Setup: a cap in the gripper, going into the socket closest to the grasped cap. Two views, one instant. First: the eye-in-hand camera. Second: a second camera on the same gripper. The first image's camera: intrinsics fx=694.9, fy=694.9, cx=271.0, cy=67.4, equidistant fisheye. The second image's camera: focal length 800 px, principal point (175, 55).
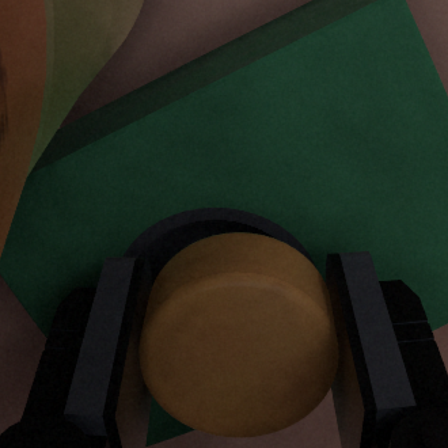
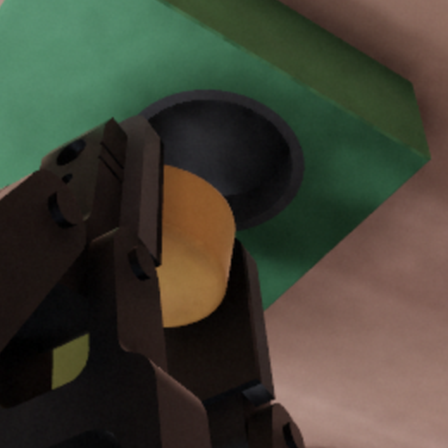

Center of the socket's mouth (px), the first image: (217, 300)
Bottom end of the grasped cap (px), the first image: (239, 312)
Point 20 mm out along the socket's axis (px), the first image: (215, 362)
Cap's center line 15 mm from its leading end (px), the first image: (239, 359)
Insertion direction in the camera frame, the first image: [-0.05, -0.24, 0.97]
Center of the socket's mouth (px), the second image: (210, 165)
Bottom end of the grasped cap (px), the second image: (160, 216)
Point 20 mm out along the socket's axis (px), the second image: (204, 230)
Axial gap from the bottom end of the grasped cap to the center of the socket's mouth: 16.3 mm
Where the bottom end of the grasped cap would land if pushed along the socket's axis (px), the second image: (169, 164)
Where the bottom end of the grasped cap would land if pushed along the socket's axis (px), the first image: (238, 265)
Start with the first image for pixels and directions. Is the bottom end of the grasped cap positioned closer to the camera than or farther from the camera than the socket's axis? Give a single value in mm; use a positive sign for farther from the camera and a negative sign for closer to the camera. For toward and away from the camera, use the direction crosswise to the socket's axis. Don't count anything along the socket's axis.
-8.2
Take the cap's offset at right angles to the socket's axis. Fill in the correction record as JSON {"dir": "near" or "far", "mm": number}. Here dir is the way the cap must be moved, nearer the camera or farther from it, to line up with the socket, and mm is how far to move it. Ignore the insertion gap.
{"dir": "far", "mm": 8.2}
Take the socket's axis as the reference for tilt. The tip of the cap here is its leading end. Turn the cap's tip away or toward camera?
toward
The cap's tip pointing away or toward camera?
away
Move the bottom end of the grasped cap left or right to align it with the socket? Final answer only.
Left
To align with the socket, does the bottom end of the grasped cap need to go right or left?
Left
